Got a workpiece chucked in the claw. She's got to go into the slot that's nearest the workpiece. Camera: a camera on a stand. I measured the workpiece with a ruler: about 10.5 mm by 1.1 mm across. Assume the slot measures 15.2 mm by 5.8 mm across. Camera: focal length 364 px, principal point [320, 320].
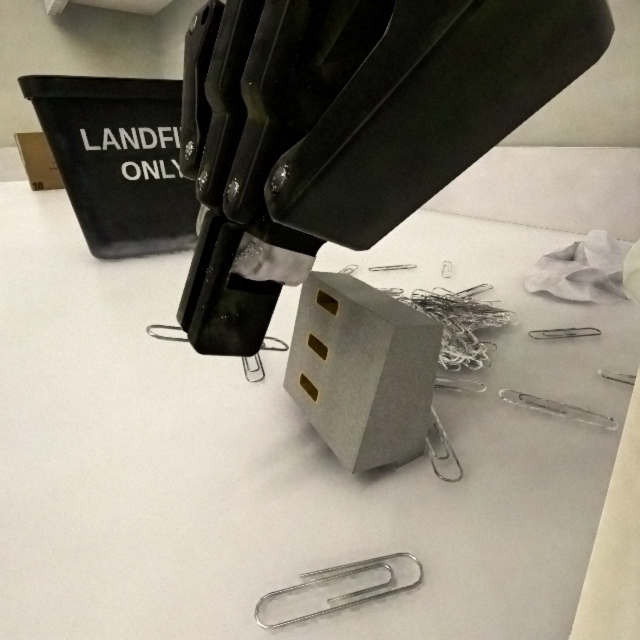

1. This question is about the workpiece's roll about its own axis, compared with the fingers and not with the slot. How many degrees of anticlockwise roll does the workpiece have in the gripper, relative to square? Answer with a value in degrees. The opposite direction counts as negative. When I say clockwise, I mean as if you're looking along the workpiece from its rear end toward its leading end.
+2
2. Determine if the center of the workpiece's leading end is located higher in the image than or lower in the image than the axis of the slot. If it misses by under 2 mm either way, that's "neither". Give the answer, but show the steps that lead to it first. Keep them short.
Leading end at [286, 344], slot at [317, 346]
Gap along the axis ≈ 15.9 mm
Pushed straight in, it lands at [323, 343]
Its miss has a component of 3.0 px toward the top of the picture
Scale that way ≈ 2.53 px/mm
Offset = 3.0 / 2.53 = 1.2 mm
Answer: neither
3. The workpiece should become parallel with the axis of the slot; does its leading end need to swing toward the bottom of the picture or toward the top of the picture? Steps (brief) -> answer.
Leading end at [286, 344]
30 mm back along its center line: [211, 337]
If it were straight, that would be at [203, 349]
The difference has a component of 10.7 px toward the top of the picture
At about 3.14 px/mm, that's 10.7 / 3.14 = 3.4 mm
Its rear end leans asin(3.4 / 30) = 7° that way, so its leading end points toward the bottom of the picture
Answer: Up
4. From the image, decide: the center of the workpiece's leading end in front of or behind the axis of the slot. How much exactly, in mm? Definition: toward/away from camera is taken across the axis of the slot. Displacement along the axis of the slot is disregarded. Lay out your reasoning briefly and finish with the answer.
Leading end at [286, 344], slot at [317, 346]
Gap along the axis ≈ 15.9 mm
Pushed straight in, it lands at [323, 343]
Its miss has a component of 6.0 px toward the viewer
Scale that way ≈ 1.33 px/mm
Offset = 6.0 / 1.33 = 4.5 mm
Answer: In front, 4.5 mm
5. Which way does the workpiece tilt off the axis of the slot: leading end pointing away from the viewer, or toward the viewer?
Away
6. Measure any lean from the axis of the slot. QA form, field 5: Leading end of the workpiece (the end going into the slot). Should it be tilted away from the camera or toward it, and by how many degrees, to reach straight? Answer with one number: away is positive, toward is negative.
-11°
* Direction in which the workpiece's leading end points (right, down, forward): [0.73, 0.12, 0.67]
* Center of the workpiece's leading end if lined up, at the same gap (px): [281, 348]
